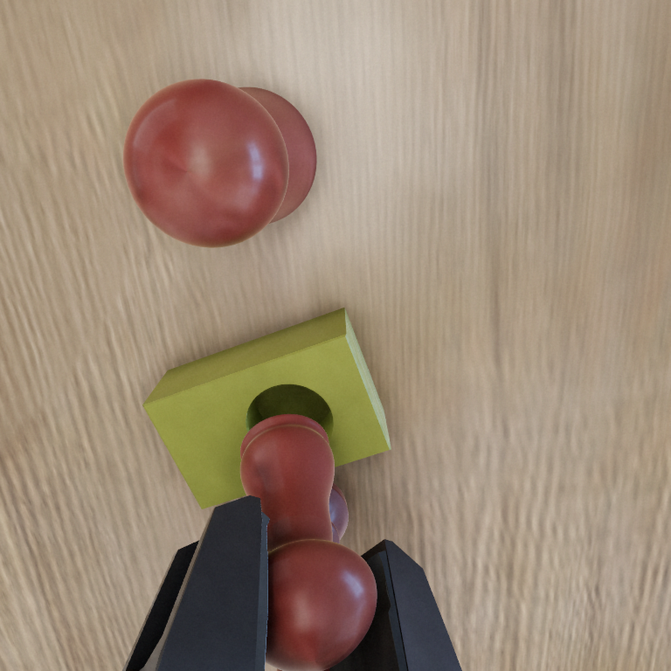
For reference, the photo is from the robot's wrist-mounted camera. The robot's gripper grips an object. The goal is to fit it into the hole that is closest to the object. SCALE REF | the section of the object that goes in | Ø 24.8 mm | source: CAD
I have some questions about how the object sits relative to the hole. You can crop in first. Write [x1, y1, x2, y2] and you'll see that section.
[90, 291, 470, 671]
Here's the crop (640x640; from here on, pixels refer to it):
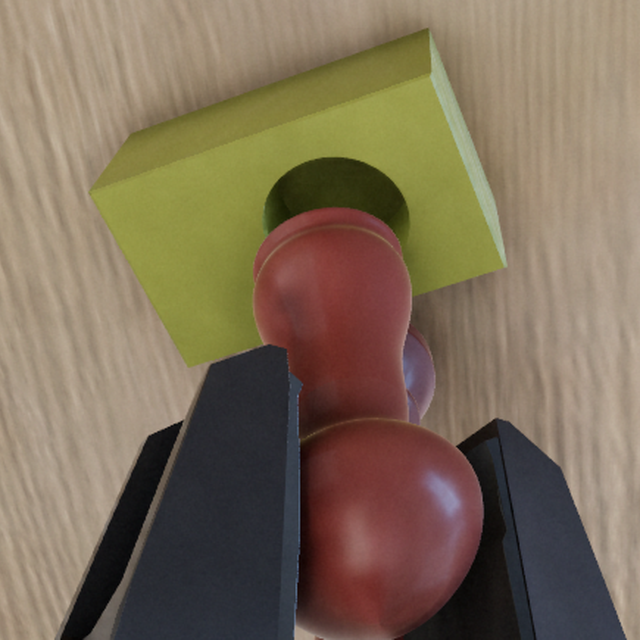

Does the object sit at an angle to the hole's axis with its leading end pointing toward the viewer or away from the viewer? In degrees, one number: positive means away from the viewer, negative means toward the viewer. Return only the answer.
-6.4

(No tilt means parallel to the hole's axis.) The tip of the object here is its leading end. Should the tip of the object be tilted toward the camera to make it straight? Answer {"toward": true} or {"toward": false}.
{"toward": false}

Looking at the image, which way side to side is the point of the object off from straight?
Left

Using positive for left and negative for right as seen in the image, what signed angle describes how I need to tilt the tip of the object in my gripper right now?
-11.3°
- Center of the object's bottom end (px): (328, 264)
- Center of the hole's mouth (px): (336, 223)
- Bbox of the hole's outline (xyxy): [262, 156, 409, 286]
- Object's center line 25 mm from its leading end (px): (345, 382)
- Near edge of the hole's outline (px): (346, 157)
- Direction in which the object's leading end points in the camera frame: [-0.18, -0.47, 0.86]
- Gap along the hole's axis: 13 mm
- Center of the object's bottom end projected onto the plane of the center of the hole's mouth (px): (334, 223)
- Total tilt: 12.9°
